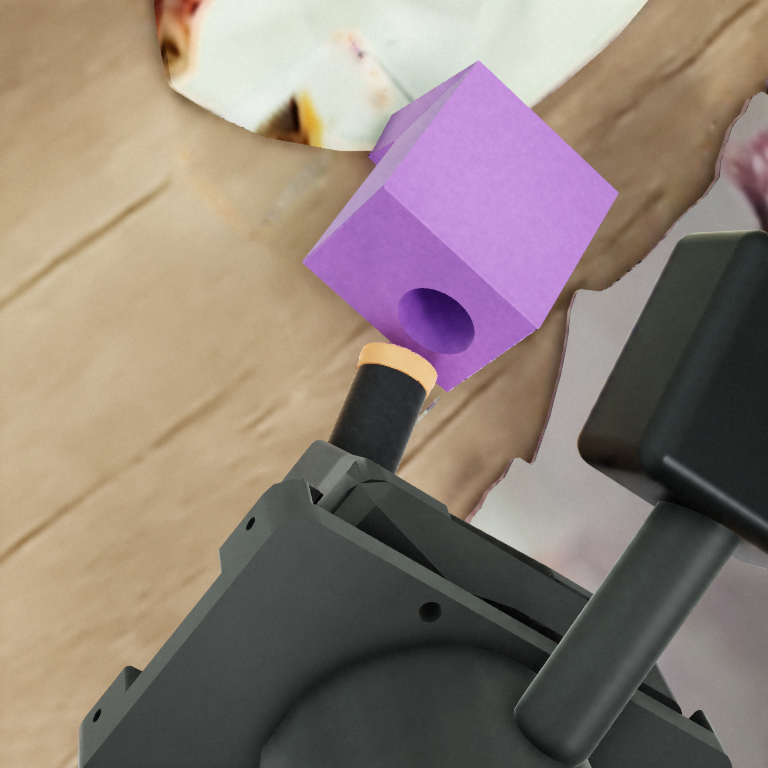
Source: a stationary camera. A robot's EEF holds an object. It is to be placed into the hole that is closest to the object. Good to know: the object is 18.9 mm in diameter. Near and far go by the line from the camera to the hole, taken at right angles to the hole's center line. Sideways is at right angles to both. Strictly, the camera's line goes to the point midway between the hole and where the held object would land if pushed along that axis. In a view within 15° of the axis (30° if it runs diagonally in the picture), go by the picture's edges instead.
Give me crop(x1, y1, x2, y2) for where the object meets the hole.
crop(270, 220, 520, 470)
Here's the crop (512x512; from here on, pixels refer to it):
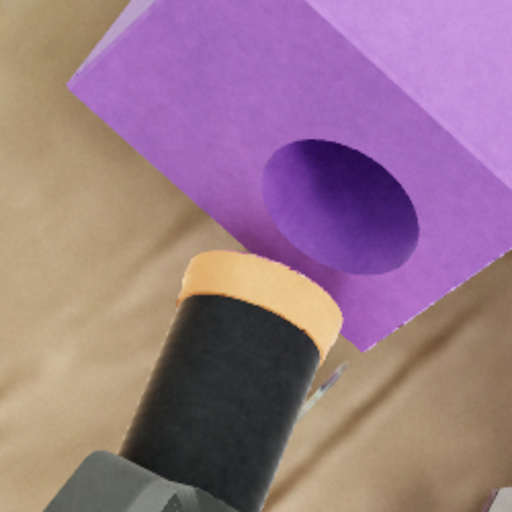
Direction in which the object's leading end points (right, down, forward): [0.35, -0.86, 0.37]
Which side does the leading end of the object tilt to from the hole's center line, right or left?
Left
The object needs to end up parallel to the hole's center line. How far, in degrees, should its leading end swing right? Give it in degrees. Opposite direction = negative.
+10
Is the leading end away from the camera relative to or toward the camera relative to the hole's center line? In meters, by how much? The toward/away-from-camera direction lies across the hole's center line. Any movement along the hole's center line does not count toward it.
Away, 0.0124 m
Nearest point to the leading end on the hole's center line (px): (318, 239)
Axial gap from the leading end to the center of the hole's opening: 0.0056 m
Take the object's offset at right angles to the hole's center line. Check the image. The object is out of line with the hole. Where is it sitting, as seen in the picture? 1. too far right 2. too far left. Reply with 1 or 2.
2
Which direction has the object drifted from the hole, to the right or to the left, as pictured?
It has drifted to the left.
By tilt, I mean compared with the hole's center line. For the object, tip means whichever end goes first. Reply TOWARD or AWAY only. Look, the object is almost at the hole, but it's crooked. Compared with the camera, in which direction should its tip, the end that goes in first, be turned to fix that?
AWAY
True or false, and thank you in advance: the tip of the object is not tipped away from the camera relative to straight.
True
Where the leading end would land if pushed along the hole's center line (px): (287, 260)
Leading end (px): (266, 290)
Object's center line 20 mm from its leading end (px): (205, 441)
